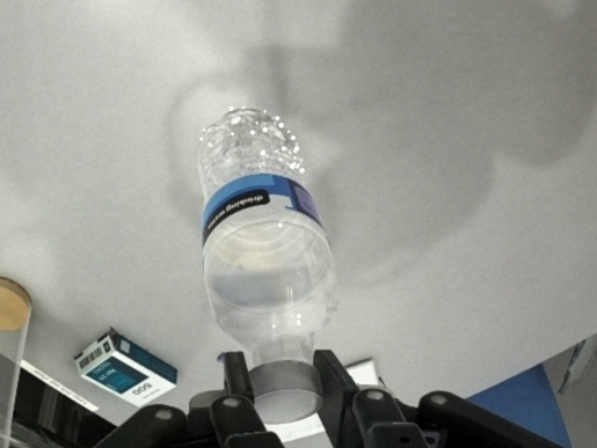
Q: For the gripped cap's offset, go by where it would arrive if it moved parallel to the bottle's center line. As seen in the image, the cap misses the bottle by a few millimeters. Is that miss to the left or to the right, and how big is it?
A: To the left, 2.7 mm
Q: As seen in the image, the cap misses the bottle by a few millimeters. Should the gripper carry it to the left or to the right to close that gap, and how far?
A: To the right, 2.7 mm
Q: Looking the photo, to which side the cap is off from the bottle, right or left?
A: Left
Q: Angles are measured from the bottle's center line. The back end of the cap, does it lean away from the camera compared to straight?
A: Yes
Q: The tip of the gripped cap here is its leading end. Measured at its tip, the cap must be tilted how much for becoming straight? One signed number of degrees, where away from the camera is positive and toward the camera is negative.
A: +6°
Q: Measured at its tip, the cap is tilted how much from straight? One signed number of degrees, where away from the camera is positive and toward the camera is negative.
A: -6°
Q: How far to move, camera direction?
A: 6.3 mm away from the camera.
